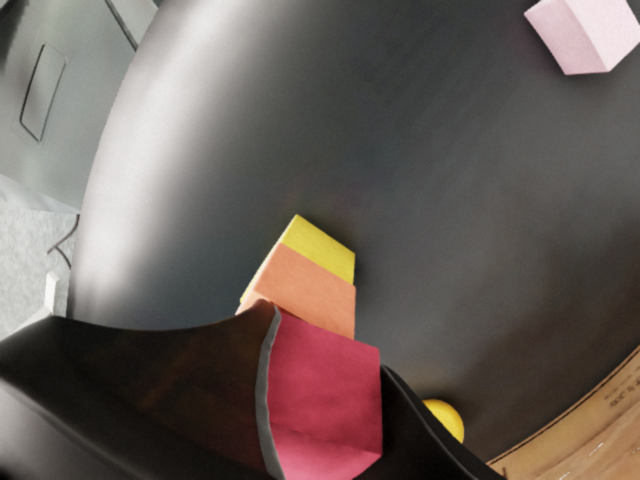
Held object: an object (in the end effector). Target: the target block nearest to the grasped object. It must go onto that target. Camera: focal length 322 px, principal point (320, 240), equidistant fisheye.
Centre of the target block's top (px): (277, 354)
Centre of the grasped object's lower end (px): (301, 365)
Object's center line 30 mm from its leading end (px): (281, 447)
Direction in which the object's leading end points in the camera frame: [0.12, -0.38, 0.92]
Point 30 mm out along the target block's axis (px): (251, 432)
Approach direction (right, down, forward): [0.12, -0.39, 0.91]
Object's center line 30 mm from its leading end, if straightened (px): (282, 448)
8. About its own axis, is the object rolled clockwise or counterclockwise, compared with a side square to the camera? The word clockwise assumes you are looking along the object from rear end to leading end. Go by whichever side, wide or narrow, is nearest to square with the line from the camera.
Clockwise
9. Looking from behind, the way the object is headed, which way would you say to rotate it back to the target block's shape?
Clockwise.
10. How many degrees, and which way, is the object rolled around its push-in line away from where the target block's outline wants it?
10.7° counterclockwise.
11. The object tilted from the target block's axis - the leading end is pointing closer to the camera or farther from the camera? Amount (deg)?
Farther, 0.6°
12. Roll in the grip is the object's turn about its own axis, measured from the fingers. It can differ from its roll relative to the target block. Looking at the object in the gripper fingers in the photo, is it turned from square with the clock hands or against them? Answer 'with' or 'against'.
against
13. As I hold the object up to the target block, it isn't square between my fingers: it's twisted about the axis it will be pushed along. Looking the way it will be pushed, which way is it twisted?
Counterclockwise
